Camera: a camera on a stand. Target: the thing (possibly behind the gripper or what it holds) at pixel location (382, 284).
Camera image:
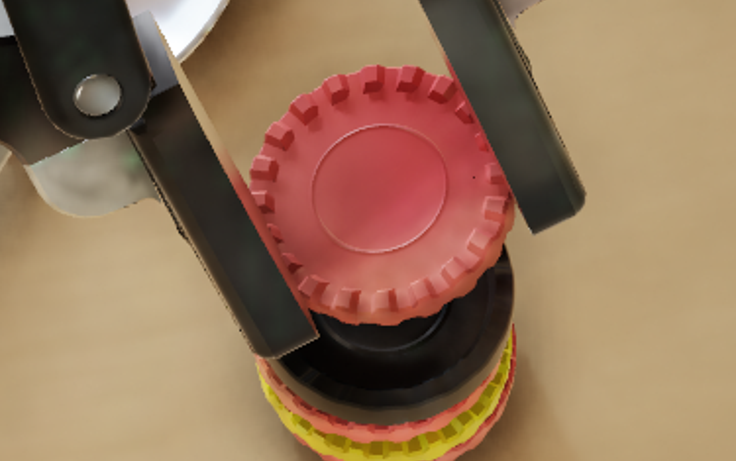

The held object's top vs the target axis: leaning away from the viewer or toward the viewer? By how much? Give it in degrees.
1° toward
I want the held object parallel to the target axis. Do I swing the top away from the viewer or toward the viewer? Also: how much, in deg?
1° away
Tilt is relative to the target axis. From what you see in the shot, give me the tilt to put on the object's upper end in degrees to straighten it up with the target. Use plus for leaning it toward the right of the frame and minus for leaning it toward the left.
12°
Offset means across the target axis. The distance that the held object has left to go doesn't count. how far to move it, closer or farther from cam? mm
closer, 8 mm
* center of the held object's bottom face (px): [385, 201]
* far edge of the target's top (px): [383, 162]
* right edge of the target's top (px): [517, 286]
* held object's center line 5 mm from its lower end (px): [376, 185]
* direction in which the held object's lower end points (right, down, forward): [0.29, 0.40, 0.87]
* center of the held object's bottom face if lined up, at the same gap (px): [382, 263]
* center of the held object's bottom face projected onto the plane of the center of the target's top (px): [385, 223]
